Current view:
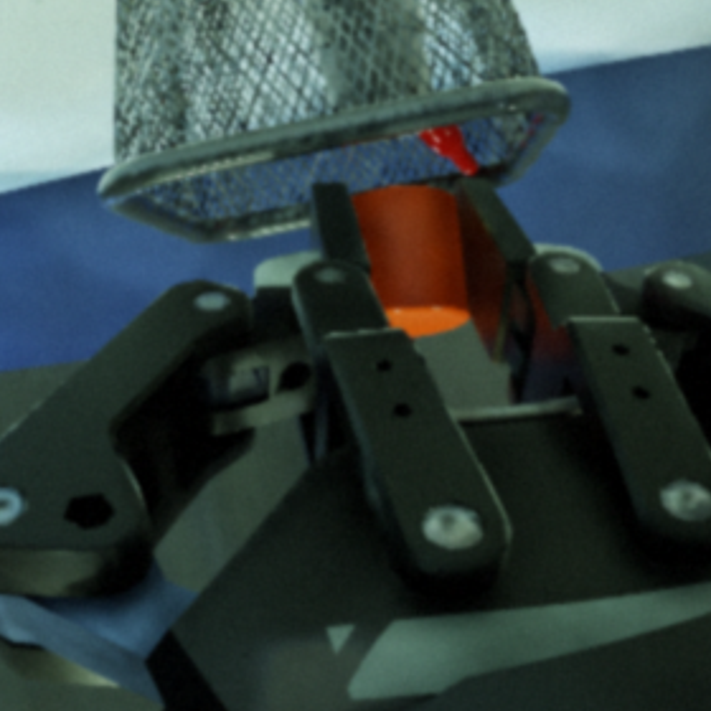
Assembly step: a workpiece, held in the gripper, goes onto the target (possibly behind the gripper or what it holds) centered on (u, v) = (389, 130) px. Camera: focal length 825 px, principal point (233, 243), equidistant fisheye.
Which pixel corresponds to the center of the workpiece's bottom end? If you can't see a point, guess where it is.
(395, 209)

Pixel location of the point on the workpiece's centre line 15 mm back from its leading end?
(402, 277)

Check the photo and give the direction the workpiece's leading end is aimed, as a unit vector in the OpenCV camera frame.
[-0.03, -0.95, 0.32]

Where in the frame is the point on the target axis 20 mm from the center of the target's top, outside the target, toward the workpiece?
(407, 218)

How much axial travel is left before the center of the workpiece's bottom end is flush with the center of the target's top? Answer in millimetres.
17.9 mm

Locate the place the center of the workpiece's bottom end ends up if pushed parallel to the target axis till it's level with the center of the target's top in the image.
(379, 128)

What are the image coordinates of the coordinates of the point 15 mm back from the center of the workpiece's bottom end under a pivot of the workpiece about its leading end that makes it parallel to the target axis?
(408, 278)

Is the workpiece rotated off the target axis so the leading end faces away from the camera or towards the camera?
Away

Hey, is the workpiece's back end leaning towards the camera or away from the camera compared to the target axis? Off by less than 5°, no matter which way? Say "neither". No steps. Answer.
Towards

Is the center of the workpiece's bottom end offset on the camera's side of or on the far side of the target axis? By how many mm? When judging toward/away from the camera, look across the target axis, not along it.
Can't tell exactly from this view: probably between 10.0 mm to the camera's side and 1.0 mm to the far side. A closer look or another angle would help.
